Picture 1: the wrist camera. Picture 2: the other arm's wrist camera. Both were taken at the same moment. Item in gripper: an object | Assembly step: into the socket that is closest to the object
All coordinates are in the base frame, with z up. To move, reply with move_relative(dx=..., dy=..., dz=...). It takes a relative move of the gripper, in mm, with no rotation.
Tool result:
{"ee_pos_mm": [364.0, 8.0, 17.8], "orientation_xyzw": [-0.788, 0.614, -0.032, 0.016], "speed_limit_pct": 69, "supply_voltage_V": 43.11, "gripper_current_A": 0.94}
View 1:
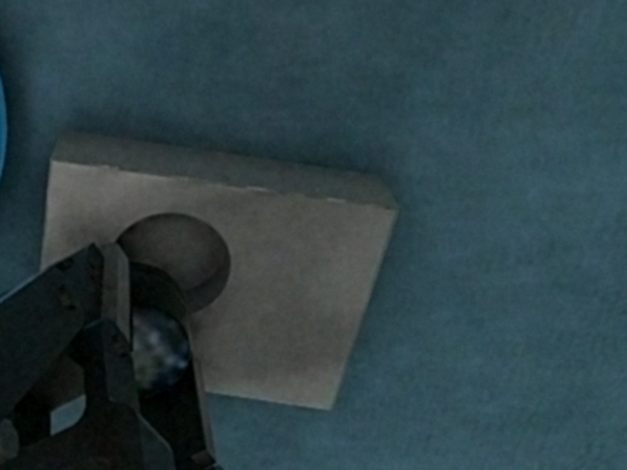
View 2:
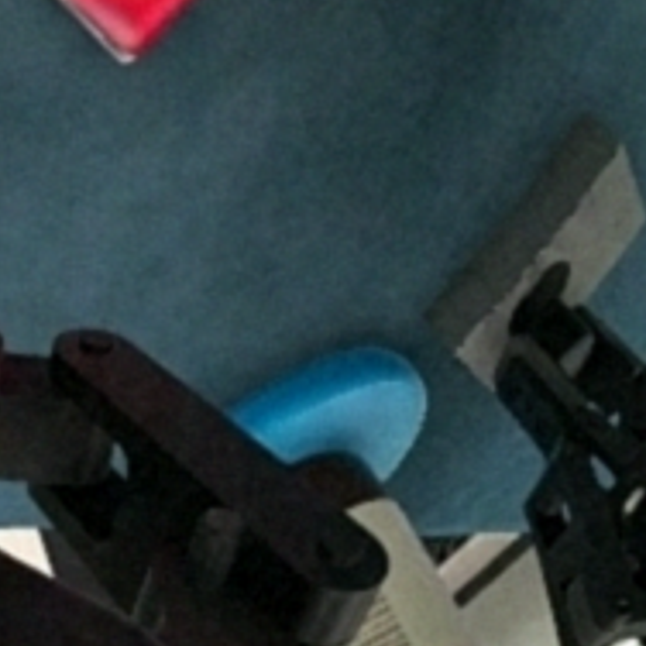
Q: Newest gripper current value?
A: 0.94 A
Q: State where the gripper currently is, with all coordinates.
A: [364.0, 8.0, 17.8]
